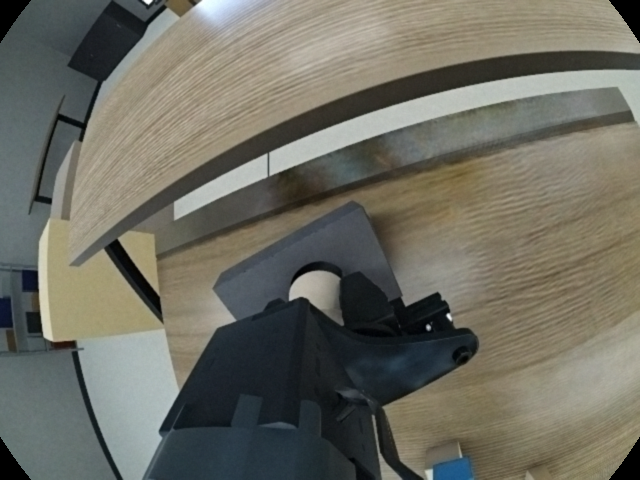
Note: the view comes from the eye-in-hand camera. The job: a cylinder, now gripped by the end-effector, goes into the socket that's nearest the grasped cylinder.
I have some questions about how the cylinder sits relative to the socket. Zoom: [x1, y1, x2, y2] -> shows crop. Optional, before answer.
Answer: [240, 220, 360, 340]
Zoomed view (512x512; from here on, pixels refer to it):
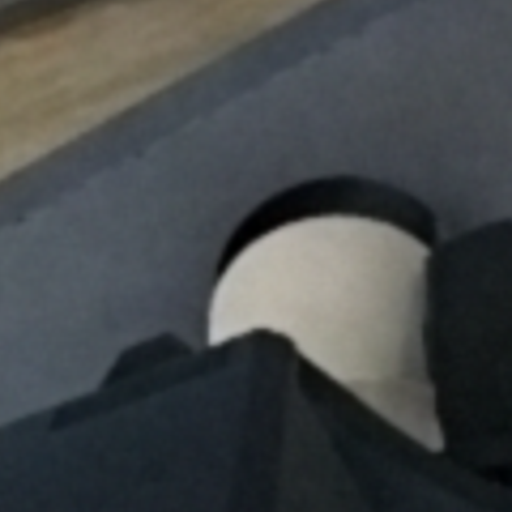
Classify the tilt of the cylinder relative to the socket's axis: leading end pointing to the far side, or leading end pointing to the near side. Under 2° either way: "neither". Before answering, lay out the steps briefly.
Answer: If it were straight, the cylinder would be seen about 29° from end-on
It's seen about 35° from end-on
Its back end leans 35 - 29 = 6° to the far side, so its leading end points to the near side
Answer: Near side
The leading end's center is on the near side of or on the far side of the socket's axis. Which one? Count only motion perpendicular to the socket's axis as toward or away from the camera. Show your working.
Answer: Leading end at (333, 318), socket at (336, 288)
Gap along the axis ≈ 11.6 mm
Pushed straight in, it lands at (322, 277)
Its miss has a component of 14.7 px to the near side
Scale that way ≈ 6.59 px/mm
Offset = 14.7 / 6.59 = 2.2 mm
Answer: Near side
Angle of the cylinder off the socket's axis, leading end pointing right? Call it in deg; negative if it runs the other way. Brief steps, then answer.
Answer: Leading end at (333, 318)
10 mm back along its center line: (336, 366)
If it were straight, that would be at (343, 358)
The difference has a component of 8.4 px left
At about 8.6 px/mm, that's 8.4 / 8.6 = 1.0 mm
Its back end leans asin(1.0 / 10) = 6° that way, so its leading end points right
Answer: +6
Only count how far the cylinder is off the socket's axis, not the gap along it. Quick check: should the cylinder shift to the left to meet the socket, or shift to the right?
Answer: It should shift to the right.
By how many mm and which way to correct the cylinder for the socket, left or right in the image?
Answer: 1.4 mm right
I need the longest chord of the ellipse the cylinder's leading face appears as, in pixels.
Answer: 244
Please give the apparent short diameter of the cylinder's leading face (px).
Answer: 195
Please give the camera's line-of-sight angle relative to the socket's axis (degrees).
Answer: 28
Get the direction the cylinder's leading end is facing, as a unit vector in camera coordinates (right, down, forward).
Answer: [-0.05, -0.39, 0.92]
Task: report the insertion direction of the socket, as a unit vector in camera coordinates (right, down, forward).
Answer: [-0.13, -0.28, 0.95]
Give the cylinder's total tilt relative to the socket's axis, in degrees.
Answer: 8
